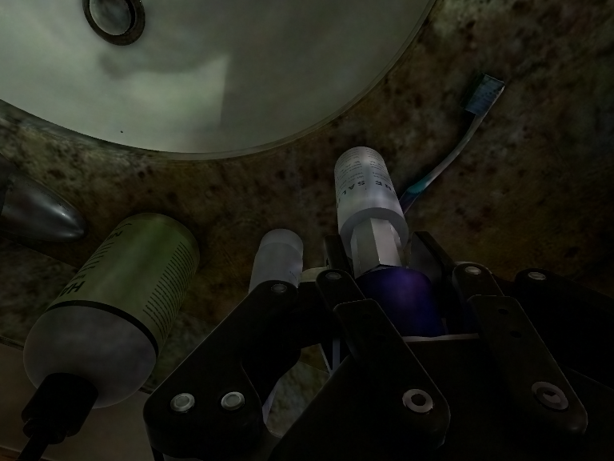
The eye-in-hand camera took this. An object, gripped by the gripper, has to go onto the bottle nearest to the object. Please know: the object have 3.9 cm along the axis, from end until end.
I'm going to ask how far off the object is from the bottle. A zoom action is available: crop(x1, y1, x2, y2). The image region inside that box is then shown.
crop(300, 240, 430, 370)
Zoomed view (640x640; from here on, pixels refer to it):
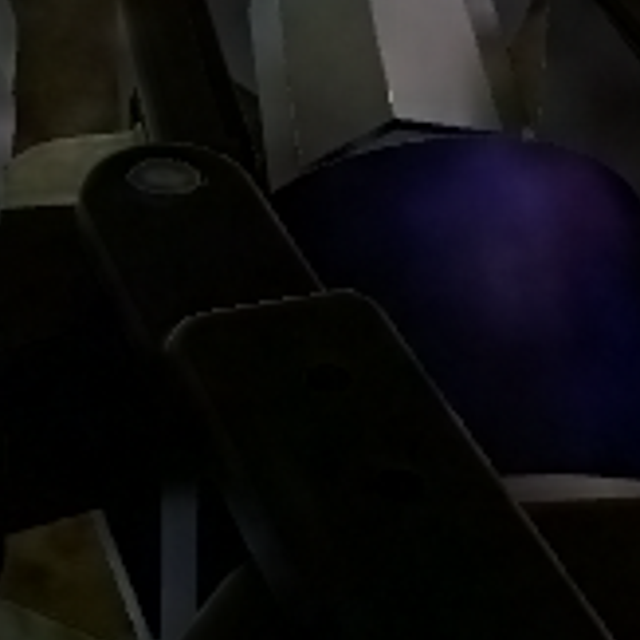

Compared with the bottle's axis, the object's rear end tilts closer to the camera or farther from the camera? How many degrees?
15.3° farther

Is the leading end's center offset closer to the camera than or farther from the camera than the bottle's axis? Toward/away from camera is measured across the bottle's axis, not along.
closer
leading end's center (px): x=427, y=258
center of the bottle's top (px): x=415, y=225
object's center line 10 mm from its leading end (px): x=449, y=368
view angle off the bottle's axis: 42.5°
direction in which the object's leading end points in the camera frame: [-0.03, -0.74, 0.67]
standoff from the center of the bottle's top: 6.6 mm
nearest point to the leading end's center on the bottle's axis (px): x=426, y=279
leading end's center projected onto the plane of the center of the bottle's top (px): x=415, y=205
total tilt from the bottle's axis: 15.3°
